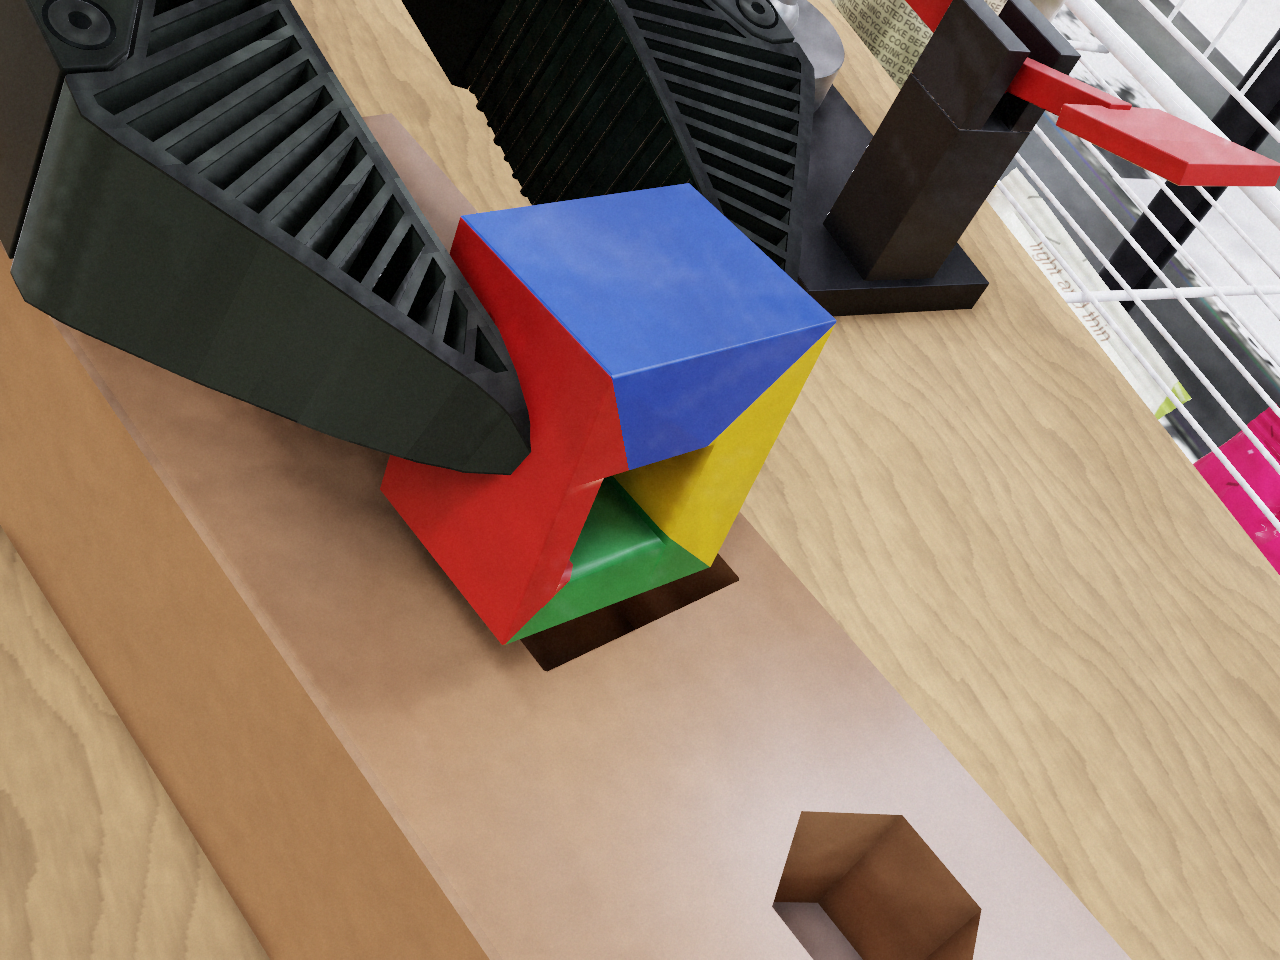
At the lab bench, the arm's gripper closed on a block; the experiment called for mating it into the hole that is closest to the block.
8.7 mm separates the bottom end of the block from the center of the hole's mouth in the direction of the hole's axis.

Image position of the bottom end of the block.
(548, 529)

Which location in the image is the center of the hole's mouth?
(582, 542)

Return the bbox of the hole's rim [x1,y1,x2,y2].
[414, 432, 740, 672]

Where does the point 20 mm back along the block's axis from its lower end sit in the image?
(603, 394)

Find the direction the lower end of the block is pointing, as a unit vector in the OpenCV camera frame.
[-0.32, 0.71, 0.62]

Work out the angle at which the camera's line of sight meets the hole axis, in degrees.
45

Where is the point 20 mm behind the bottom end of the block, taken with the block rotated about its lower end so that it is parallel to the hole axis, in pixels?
(612, 406)

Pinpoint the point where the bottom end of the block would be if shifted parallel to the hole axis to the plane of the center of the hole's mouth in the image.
(524, 576)

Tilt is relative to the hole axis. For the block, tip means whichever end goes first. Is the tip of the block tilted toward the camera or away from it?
toward

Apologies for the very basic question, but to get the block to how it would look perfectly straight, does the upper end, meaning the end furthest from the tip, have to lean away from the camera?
No

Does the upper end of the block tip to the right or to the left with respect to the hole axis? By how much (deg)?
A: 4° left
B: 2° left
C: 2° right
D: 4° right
A

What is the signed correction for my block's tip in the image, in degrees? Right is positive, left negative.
-4°

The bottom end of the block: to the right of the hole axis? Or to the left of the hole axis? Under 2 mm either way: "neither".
left

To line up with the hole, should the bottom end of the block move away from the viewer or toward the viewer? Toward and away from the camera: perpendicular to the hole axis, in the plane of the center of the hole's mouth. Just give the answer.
away

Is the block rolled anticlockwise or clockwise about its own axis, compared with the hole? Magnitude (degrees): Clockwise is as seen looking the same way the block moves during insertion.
3° clockwise

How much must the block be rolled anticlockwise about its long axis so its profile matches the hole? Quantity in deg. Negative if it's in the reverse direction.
3
